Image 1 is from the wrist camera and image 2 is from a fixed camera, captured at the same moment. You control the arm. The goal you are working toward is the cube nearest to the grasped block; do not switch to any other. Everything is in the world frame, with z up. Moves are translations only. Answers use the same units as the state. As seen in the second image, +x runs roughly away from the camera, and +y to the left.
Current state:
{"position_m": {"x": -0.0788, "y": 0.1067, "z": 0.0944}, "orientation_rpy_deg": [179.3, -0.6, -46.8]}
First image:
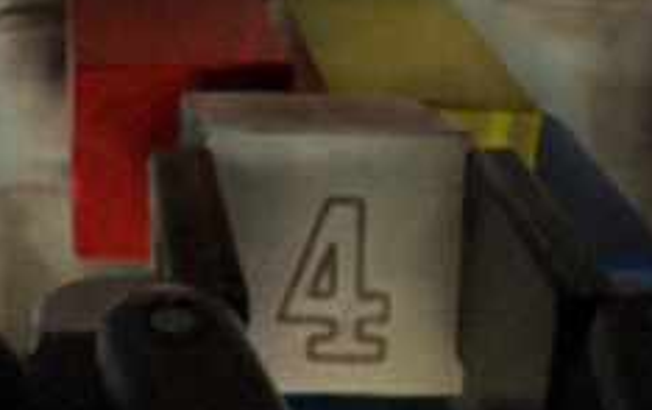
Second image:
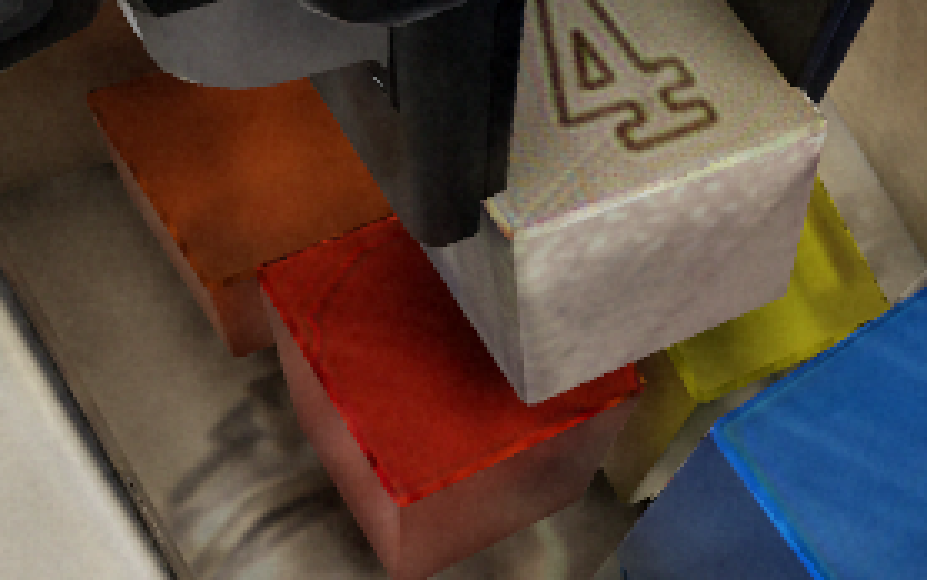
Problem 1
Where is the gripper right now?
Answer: {"x": -0.0788, "y": 0.1067, "z": 0.0944}
